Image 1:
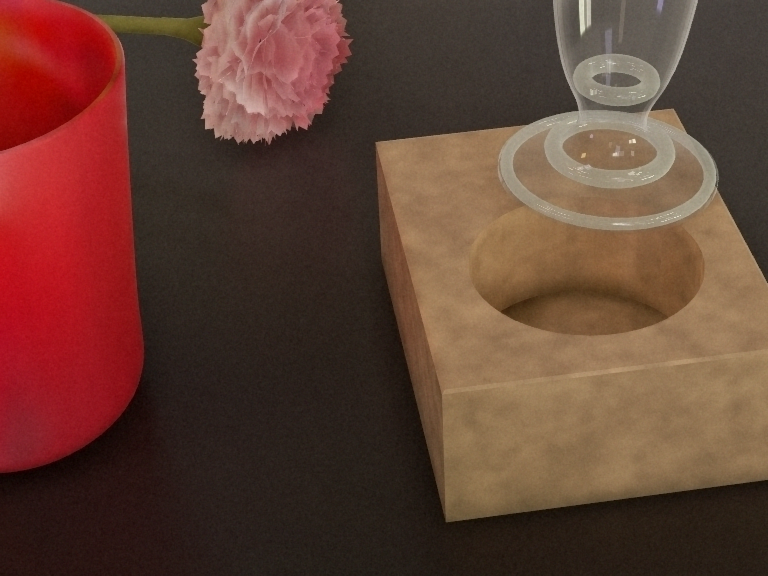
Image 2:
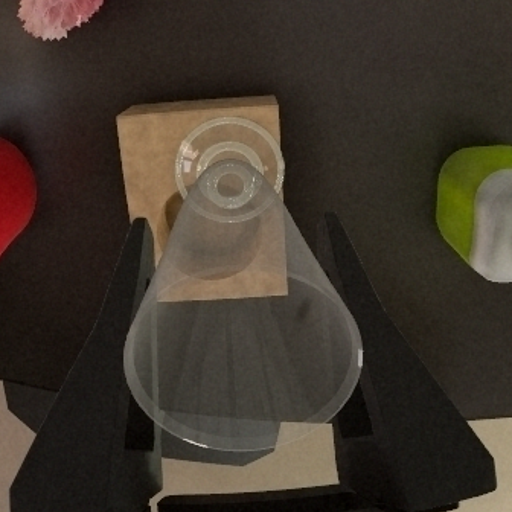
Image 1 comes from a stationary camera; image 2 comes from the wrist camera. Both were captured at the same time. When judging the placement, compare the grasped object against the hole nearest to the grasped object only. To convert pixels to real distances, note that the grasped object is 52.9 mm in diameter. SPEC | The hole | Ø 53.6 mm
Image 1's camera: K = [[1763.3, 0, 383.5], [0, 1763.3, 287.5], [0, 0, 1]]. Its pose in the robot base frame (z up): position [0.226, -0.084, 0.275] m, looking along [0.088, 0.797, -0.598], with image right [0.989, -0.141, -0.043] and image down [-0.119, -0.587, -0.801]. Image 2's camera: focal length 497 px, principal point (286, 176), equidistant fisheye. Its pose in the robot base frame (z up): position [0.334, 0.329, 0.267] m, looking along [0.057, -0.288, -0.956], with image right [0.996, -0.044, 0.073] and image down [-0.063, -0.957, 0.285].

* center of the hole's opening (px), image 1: (585, 262)
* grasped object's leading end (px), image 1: (607, 173)
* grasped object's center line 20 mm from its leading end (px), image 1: (614, 101)
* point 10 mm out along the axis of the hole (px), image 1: (586, 226)
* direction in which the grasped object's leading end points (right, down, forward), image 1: [-0.01, 0.81, 0.59]
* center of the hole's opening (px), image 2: (209, 233)
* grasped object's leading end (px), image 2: (229, 170)
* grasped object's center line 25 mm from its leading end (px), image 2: (230, 185)
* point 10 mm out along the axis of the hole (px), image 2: (207, 241)
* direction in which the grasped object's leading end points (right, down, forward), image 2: [-0.13, -0.28, 0.95]
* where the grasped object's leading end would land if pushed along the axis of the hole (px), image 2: (229, 169)
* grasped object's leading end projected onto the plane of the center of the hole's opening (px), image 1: (606, 179)
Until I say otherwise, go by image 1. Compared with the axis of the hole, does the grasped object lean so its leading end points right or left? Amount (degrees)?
3° left
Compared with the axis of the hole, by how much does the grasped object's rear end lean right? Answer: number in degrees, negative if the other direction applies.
+3
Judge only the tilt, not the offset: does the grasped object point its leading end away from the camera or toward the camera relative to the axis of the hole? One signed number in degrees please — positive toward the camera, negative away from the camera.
+1
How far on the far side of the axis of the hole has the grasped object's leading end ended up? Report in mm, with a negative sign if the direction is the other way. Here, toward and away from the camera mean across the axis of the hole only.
+34.6
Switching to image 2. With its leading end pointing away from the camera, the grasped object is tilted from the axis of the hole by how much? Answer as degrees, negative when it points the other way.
+1
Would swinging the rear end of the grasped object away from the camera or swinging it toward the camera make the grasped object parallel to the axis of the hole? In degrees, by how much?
1° away
